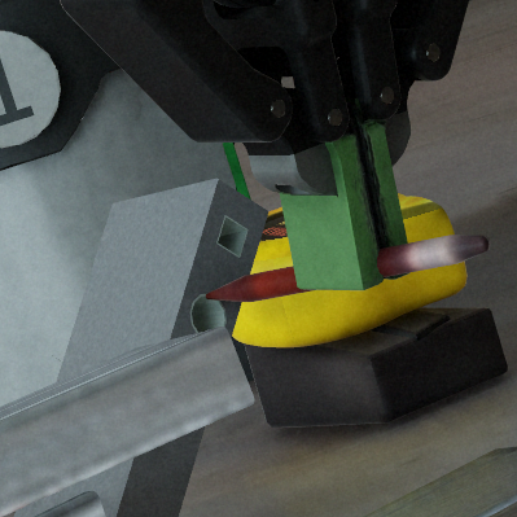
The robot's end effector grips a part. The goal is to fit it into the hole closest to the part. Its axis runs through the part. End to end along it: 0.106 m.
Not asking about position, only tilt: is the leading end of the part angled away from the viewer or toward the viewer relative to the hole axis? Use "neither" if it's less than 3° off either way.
neither
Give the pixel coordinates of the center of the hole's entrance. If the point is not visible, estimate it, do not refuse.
[208, 316]
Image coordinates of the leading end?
[206, 296]
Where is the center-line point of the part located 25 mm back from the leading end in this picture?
[268, 284]
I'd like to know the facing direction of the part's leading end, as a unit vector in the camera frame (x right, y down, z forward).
[-0.65, 0.11, 0.75]
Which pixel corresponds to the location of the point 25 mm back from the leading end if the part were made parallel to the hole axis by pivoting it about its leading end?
[269, 284]
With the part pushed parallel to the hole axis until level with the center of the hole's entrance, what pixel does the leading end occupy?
[206, 296]
